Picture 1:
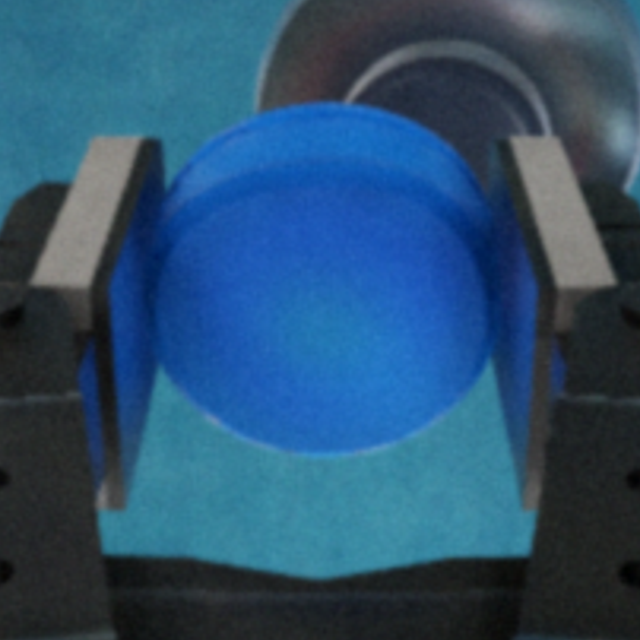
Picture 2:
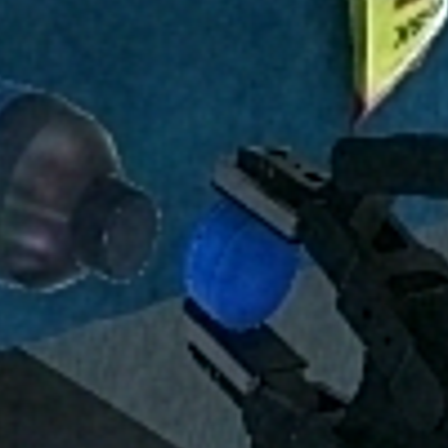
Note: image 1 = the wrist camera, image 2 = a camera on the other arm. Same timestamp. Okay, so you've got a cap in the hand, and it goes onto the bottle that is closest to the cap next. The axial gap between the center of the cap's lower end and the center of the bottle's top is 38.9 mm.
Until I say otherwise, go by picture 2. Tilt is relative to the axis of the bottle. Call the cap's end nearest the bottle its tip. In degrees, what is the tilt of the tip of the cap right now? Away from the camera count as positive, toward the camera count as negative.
+9°

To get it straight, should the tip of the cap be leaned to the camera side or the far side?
Lean it 9° to the camera side.

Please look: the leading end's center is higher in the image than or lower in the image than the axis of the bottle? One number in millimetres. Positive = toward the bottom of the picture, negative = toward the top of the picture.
-9

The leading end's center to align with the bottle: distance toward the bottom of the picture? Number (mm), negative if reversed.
+9

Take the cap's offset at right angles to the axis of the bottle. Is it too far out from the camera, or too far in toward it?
Too far in toward the camera, 5 mm.

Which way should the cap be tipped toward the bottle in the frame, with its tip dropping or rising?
dropping

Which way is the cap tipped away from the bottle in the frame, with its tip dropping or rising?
rising
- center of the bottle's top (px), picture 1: [438, 166]
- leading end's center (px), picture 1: [324, 249]
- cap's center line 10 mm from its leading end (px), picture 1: [325, 296]
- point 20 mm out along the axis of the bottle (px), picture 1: [430, 199]
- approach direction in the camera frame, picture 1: [0.11, -0.09, 0.99]
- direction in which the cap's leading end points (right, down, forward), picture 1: [-0.01, -0.31, 0.95]
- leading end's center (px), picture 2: [231, 249]
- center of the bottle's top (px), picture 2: [133, 237]
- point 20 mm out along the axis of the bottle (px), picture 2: [180, 260]
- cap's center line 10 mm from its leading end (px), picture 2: [251, 266]
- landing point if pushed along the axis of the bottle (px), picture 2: [134, 205]
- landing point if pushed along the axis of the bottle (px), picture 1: [361, 176]
